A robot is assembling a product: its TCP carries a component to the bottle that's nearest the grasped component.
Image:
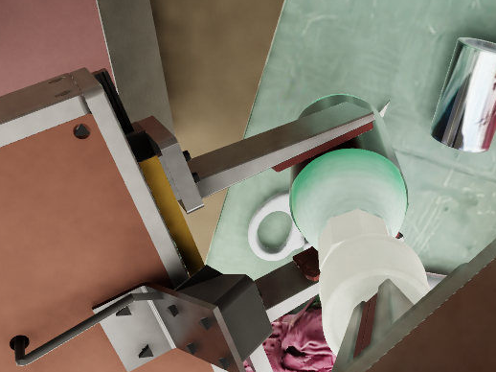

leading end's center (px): x=371, y=282
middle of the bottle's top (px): x=359, y=269
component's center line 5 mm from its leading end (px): x=373, y=289
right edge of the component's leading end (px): x=424, y=273
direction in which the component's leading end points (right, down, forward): [-0.02, -0.24, 0.97]
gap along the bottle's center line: 16 mm
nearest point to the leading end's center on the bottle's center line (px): x=364, y=299
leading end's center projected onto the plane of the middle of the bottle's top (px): x=366, y=253
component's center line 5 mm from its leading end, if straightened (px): x=373, y=293
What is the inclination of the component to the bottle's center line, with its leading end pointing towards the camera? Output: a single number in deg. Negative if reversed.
-13
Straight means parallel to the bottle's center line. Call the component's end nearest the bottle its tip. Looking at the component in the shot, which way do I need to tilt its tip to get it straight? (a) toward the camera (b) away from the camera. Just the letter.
a
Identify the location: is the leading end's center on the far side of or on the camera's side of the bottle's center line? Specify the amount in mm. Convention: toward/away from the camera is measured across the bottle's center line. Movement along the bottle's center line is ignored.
6 mm to the camera's side
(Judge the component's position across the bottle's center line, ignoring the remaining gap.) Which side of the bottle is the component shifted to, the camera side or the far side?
The camera side, 6 mm.
